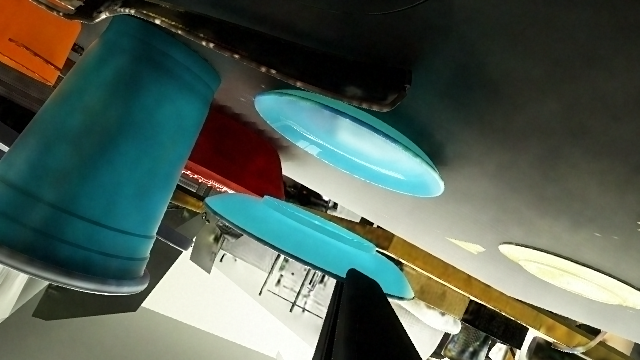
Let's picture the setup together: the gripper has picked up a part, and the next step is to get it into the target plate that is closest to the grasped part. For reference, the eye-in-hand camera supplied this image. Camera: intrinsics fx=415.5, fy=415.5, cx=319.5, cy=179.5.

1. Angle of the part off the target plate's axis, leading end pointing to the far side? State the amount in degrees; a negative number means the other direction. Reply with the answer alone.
-6.2
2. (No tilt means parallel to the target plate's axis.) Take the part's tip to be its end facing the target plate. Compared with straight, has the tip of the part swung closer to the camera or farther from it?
closer
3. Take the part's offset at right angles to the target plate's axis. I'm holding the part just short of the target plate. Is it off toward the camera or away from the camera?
It's off toward the camera.
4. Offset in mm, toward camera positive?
11.9 mm
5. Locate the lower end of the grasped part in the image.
(320, 220)
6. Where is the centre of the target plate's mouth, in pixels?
(345, 150)
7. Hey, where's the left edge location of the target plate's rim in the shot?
(258, 107)
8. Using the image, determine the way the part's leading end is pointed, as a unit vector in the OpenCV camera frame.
[0.42, -0.91, 0.03]
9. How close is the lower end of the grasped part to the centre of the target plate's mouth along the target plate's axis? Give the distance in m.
0.0361 m
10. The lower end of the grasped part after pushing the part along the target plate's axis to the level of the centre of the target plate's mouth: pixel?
(356, 149)
